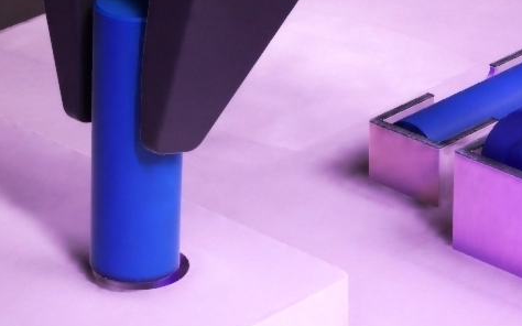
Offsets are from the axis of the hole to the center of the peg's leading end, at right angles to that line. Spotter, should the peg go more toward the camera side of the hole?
No
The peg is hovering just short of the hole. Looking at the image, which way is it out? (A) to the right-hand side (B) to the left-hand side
B
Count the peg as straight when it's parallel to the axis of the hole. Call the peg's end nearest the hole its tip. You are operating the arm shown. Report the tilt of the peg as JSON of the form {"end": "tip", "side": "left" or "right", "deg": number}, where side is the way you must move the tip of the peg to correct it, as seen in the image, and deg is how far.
{"end": "tip", "side": "right", "deg": 3}
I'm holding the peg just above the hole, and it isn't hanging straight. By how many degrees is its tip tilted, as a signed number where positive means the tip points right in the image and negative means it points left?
-3°
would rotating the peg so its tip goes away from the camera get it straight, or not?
yes
